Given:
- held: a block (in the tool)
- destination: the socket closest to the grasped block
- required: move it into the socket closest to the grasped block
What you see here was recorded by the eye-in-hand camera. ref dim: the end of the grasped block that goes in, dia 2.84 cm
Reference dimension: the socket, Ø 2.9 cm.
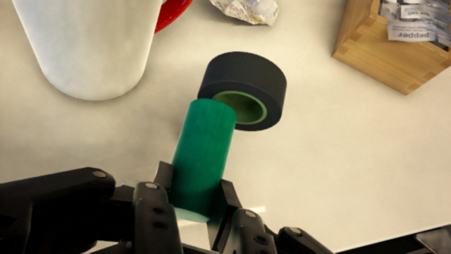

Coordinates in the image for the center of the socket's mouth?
(238, 108)
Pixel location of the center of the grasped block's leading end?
(213, 111)
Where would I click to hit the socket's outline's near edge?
(243, 94)
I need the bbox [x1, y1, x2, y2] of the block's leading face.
[189, 97, 237, 123]
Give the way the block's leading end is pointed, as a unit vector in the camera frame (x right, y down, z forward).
[0.22, -0.87, 0.44]
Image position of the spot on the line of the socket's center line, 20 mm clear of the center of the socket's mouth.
(231, 138)
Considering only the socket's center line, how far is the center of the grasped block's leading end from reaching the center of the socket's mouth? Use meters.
0.0052 m
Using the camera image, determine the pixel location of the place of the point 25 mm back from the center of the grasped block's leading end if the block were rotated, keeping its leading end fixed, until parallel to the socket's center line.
(201, 149)
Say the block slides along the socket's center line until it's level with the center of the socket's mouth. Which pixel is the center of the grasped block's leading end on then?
(215, 103)
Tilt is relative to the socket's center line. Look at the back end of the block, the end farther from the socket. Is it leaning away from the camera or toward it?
Away
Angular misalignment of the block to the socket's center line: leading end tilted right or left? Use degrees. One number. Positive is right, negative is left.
-0.7
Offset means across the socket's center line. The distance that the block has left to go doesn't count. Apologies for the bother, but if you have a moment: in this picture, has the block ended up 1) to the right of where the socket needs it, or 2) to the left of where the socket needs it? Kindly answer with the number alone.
2
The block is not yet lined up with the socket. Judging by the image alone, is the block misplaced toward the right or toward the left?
Toward the left
